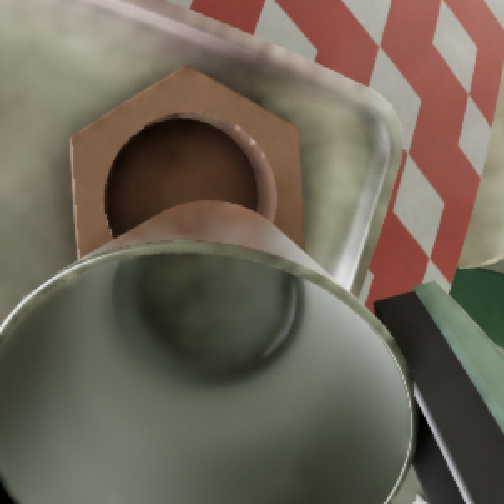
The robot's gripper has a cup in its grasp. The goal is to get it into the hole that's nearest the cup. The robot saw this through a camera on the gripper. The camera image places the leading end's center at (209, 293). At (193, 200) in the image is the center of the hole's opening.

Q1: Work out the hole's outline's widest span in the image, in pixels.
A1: 175
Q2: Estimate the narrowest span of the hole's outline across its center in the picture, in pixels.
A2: 171
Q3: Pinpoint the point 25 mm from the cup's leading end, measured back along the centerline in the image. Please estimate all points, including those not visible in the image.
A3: (205, 328)
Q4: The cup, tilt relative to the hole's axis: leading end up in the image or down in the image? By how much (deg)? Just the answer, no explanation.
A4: 6° up
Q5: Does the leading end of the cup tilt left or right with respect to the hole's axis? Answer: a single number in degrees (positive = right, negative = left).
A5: 15
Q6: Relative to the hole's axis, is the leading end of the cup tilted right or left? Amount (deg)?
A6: 15° right
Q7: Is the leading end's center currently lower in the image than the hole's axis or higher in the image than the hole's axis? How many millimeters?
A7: 25.1 mm lower
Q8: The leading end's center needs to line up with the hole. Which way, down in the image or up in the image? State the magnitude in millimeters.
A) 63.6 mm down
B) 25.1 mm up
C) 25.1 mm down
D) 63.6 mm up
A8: B
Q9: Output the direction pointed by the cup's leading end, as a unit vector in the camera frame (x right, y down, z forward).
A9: [-0.02, -0.12, 0.99]
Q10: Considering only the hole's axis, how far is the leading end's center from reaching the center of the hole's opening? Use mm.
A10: Can't tell exactly from nearly end-on: roughly 24 to 42 mm. A side view would help.
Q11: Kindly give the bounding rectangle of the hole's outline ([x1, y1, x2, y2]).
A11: [104, 111, 276, 287]
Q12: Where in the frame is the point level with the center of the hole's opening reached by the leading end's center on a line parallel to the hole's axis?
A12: (190, 273)
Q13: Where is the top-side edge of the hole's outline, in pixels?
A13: (193, 111)
